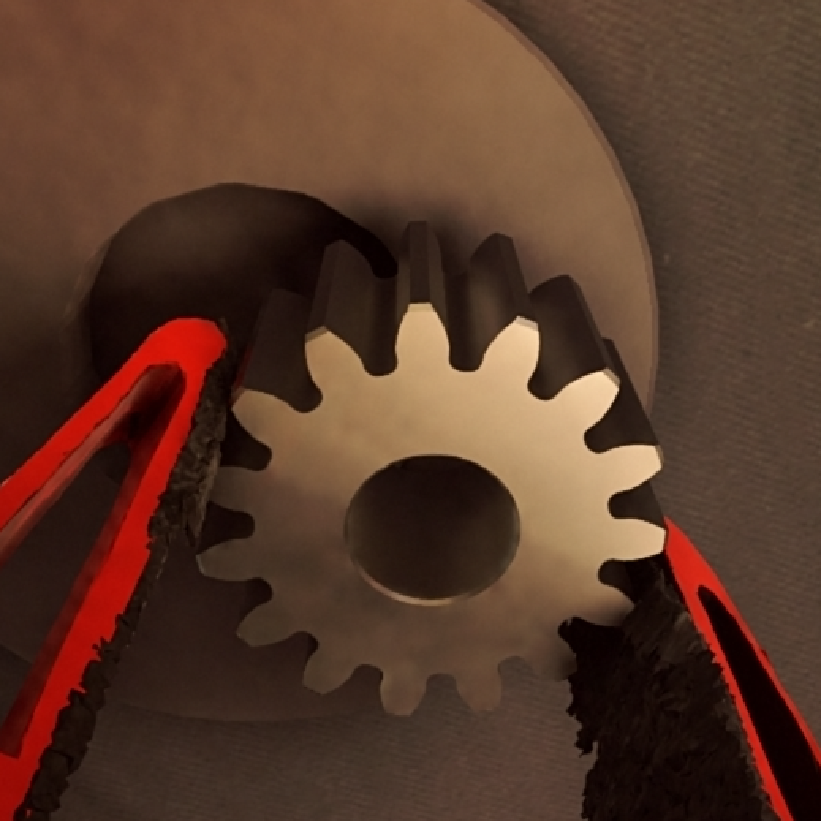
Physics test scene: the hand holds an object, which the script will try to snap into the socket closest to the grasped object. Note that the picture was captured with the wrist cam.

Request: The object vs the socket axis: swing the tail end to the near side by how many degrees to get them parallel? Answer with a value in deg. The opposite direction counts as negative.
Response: +6
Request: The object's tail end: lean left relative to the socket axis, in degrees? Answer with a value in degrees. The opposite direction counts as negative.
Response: +2
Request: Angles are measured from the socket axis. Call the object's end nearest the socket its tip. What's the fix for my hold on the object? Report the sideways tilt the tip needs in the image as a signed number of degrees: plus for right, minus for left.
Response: -2°
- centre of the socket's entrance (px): (249, 371)
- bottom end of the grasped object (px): (427, 410)
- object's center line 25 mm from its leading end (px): (432, 530)
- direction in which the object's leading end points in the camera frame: [-0.03, -0.44, 0.90]
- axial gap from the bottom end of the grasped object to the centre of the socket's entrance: 12.6 mm
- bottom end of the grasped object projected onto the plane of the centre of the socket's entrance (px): (421, 375)
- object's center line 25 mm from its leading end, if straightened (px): (445, 505)
